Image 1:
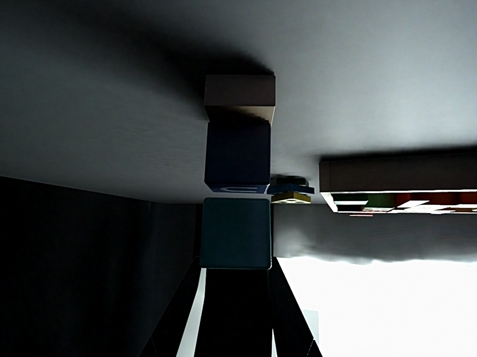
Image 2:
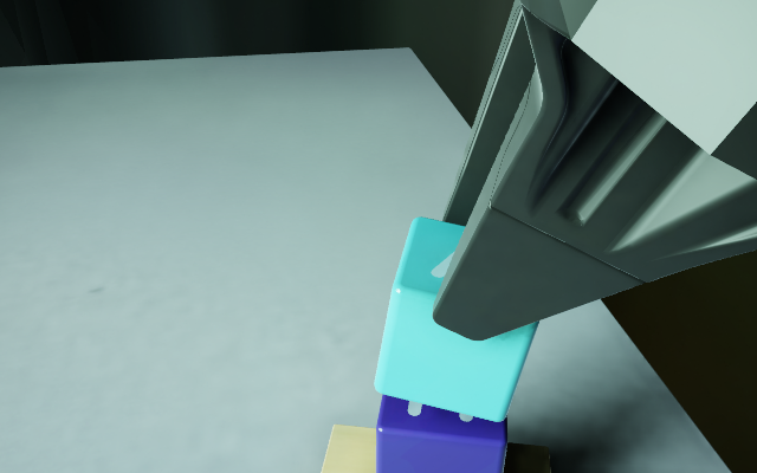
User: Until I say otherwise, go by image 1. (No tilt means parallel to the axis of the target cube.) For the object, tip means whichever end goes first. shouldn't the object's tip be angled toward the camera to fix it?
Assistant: yes
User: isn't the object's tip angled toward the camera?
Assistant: no
